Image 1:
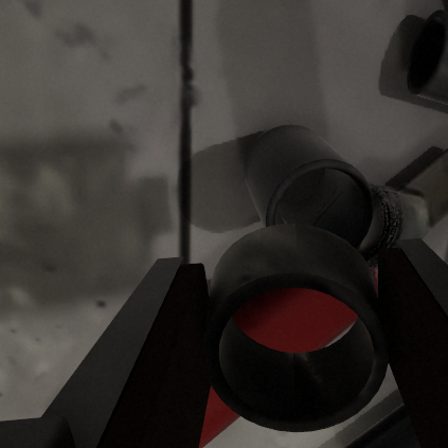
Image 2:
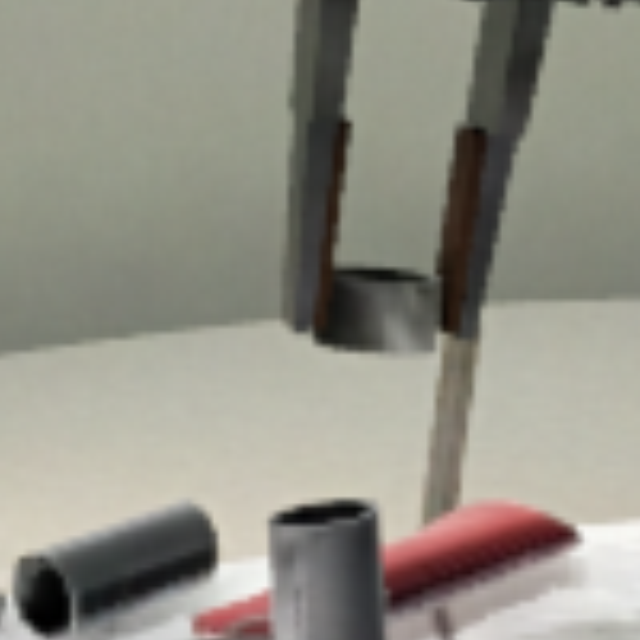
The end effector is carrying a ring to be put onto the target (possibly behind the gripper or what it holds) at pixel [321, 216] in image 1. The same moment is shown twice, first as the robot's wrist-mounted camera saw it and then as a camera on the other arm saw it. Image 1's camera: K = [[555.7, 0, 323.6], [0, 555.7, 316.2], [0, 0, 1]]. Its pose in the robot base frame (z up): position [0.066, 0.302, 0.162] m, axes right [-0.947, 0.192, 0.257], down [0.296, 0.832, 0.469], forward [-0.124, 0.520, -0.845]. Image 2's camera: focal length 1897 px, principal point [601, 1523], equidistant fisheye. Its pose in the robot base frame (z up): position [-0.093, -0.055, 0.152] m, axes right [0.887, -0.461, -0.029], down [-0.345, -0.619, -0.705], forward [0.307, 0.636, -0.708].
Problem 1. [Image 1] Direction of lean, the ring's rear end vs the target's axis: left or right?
Left
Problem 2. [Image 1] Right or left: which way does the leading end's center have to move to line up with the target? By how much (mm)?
Right, 14 mm
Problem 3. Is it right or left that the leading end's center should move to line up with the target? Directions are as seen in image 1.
Right
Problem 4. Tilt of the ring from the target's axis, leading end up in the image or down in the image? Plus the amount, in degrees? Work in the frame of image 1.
Up, 1°
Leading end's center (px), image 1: [294, 295]
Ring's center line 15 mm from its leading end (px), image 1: [297, 346]
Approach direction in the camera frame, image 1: [-0.26, -0.47, 0.85]
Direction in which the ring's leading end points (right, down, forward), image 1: [-0.08, -0.50, 0.86]
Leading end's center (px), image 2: [373, 348]
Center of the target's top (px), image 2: [323, 512]
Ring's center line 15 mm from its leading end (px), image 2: [381, 282]
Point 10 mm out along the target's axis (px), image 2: [319, 470]
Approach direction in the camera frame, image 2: [0.03, 0.71, 0.71]
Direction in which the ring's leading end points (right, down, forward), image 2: [-0.14, 0.75, 0.65]
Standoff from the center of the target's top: 37 mm
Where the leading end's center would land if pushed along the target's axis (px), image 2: [386, 504]
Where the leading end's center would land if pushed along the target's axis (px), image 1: [258, 222]
